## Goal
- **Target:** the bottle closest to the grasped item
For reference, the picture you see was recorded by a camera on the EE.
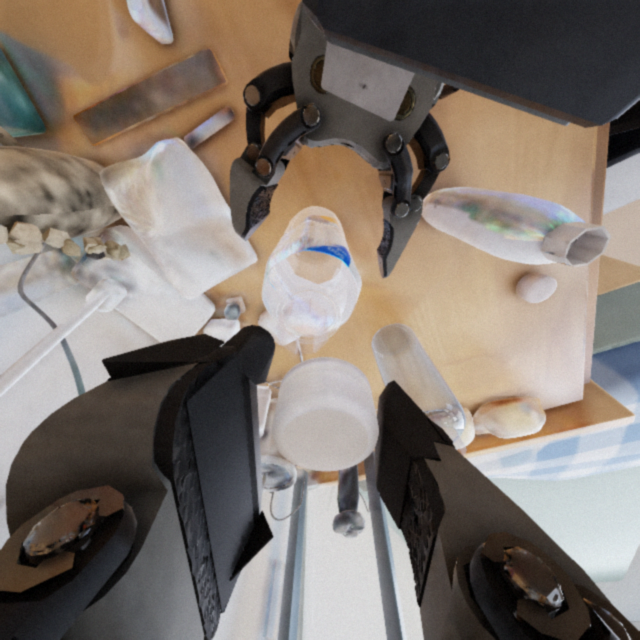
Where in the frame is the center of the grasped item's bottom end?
(325, 393)
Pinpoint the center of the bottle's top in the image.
(302, 334)
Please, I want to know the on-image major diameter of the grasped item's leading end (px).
91 px
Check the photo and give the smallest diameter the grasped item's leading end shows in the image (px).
69 px
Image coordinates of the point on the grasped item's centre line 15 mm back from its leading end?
(325, 433)
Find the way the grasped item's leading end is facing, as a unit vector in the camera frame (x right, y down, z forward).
[0.02, -0.44, 0.90]
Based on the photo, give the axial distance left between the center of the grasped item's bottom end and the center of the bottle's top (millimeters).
34.5 mm
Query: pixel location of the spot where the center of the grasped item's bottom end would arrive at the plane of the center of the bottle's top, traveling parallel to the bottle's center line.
(323, 334)
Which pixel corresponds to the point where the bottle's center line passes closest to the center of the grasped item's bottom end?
(295, 394)
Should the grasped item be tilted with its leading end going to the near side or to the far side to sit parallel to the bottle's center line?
near side
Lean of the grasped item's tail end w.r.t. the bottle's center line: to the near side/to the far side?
near side
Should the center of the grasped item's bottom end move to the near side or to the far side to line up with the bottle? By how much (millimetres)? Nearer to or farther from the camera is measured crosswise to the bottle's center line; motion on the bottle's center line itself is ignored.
far side, 0.7 mm
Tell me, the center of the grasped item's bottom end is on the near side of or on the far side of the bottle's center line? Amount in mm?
near side, 0.7 mm
